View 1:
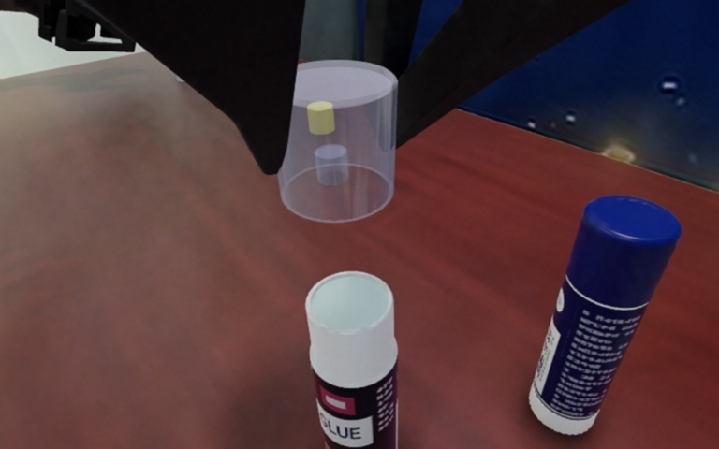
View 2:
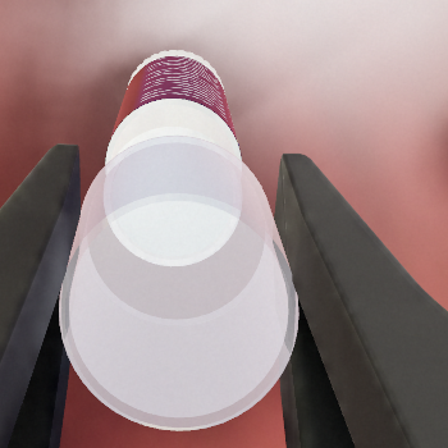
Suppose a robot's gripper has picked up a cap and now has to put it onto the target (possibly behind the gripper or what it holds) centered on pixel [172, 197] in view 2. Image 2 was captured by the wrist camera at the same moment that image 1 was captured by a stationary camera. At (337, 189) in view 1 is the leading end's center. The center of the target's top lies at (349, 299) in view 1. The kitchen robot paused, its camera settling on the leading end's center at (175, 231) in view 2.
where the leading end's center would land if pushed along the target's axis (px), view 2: (176, 172)
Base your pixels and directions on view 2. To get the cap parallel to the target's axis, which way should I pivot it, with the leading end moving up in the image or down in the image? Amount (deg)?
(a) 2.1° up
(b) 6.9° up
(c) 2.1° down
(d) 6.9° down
c
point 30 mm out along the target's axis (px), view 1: (341, 198)
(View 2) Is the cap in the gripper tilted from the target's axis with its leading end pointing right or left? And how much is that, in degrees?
0.9° left
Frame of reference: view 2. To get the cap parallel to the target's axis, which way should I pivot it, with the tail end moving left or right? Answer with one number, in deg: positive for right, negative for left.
-0.9
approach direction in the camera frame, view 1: [0.05, 0.82, 0.57]
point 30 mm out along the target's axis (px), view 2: (170, 262)
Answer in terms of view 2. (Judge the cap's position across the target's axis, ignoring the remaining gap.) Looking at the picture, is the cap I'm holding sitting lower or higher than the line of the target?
higher
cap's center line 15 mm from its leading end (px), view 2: (177, 277)
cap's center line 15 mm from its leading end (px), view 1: (334, 126)
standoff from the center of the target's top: 30 mm
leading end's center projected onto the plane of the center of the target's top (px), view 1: (346, 288)
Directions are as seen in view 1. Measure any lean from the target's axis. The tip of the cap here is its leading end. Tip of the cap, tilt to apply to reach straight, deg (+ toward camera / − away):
1.7°
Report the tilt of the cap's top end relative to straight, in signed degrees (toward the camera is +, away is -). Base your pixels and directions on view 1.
+1.7°
